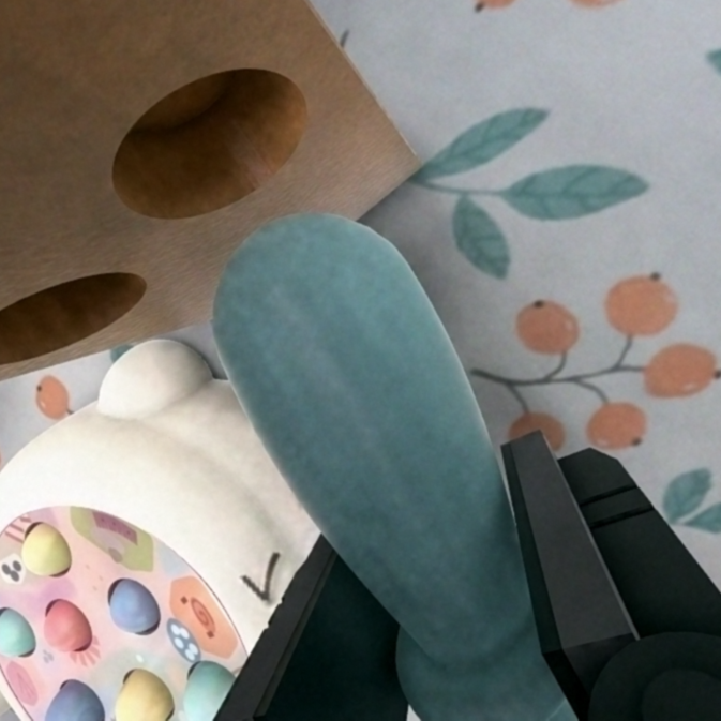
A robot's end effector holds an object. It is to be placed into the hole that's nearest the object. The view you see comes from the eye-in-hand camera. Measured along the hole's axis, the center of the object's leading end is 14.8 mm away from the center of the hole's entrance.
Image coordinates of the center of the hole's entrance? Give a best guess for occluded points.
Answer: (222, 156)
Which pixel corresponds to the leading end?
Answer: (273, 226)
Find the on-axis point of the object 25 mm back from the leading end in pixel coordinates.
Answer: (350, 370)
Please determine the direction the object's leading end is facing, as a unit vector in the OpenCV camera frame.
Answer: [-0.47, -0.88, 0.04]
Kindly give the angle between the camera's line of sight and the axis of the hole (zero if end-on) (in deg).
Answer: 60
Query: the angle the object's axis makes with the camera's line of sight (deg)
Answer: 70
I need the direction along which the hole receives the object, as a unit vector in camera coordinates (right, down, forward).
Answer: [-0.57, -0.82, 0.02]
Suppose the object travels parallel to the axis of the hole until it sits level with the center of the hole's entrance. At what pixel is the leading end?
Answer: (219, 149)
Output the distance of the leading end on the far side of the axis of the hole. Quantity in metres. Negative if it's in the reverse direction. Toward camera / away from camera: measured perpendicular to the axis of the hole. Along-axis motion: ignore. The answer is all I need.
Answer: -0.0021
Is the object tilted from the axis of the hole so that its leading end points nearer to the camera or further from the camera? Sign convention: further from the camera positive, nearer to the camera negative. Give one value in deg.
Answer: 1
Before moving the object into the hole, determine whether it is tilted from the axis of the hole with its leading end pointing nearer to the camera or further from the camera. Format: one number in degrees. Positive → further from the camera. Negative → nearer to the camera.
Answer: 1
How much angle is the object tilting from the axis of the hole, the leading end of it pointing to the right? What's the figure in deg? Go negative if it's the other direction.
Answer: 7
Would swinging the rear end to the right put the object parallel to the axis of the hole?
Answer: Yes
